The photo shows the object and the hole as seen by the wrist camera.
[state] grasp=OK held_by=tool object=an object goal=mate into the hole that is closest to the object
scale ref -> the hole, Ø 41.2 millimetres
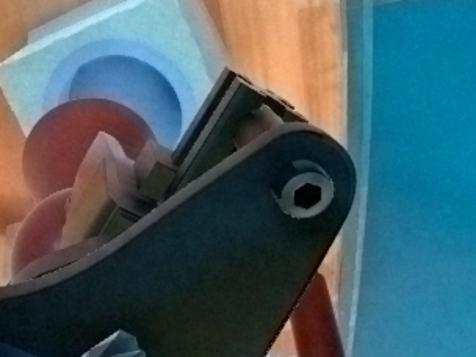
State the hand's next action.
Swing the object's tail end 14° left and 3° down in the image, pivoting on its leading end. Move the object 1.7 mm up in the image. Then guide it straight in.
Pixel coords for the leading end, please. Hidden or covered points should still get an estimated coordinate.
(91, 163)
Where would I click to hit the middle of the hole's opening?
(118, 117)
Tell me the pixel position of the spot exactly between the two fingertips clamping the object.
(84, 238)
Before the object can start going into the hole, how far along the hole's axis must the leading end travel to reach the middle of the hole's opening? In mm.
34.7 mm
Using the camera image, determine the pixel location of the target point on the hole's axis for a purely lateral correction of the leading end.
(91, 158)
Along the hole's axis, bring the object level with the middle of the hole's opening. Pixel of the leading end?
(119, 122)
